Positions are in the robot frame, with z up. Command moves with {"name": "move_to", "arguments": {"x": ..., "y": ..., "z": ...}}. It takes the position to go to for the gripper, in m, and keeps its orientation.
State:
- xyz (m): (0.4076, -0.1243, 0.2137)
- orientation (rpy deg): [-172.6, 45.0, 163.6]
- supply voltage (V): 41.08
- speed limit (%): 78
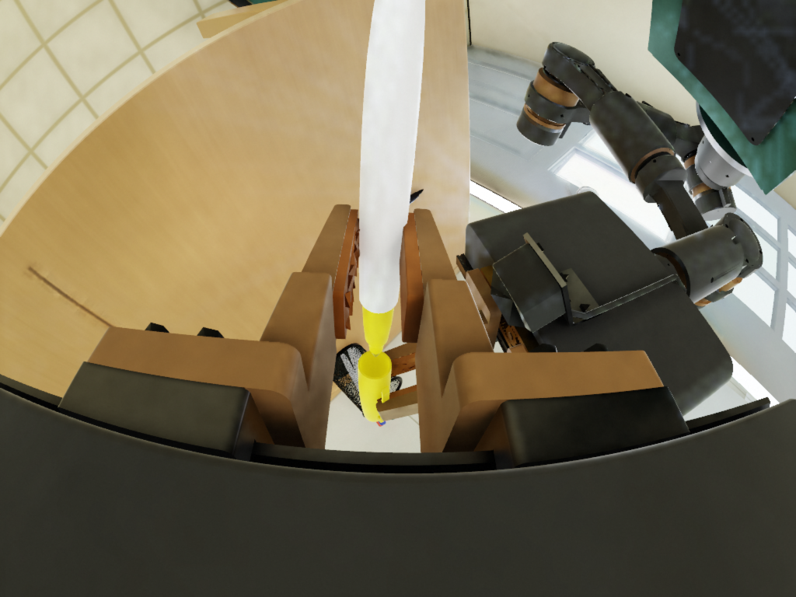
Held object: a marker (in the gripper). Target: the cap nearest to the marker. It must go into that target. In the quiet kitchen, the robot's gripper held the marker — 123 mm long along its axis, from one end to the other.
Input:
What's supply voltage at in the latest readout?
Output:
41.08 V
